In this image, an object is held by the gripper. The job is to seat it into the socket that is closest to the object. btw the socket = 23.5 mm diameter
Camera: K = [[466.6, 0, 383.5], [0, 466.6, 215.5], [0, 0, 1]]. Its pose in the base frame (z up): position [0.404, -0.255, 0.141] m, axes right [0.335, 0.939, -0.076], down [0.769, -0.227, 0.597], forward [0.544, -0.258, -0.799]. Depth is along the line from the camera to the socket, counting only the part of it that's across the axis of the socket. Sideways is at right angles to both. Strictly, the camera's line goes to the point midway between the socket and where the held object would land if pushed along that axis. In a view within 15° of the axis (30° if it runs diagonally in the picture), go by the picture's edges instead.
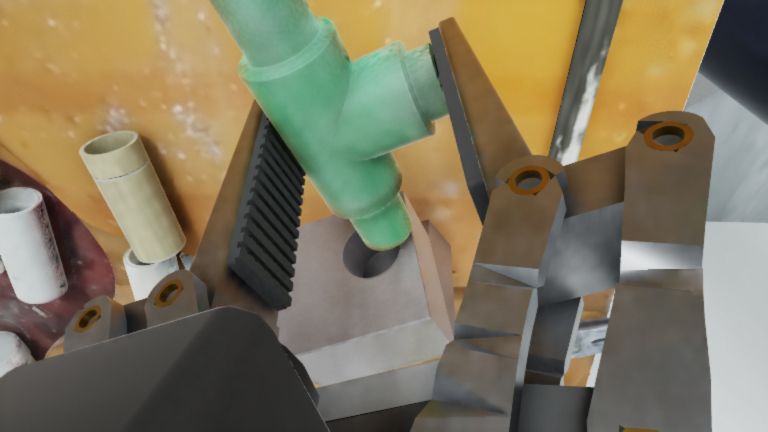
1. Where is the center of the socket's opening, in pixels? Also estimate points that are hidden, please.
(370, 249)

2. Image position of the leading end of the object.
(387, 229)

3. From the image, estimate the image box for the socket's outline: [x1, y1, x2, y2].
[342, 223, 399, 277]

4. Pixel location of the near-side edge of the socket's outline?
(385, 271)

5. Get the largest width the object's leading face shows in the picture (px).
53 px

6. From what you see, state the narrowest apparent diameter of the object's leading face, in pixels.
39 px

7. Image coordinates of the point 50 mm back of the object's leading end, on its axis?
(331, 131)

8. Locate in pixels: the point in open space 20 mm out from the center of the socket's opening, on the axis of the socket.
(350, 223)

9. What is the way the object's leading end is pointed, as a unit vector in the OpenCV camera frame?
[0.34, 0.60, 0.72]

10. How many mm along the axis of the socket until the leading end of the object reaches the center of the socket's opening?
5.4 mm

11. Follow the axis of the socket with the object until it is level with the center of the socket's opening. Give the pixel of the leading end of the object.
(392, 236)

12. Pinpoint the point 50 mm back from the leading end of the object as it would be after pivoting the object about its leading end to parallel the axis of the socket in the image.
(329, 144)

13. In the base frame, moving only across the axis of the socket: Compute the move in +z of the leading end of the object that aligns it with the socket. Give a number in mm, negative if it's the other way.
3.7

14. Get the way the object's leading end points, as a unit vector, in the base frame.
[0.97, 0.00, -0.24]

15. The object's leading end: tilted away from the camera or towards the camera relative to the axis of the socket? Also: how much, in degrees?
towards, 5.5°

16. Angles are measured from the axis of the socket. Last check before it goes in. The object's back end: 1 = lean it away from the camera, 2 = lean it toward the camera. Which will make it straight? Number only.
2

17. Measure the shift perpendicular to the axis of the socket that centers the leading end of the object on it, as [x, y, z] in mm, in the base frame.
[1.4, -8.9, 3.7]
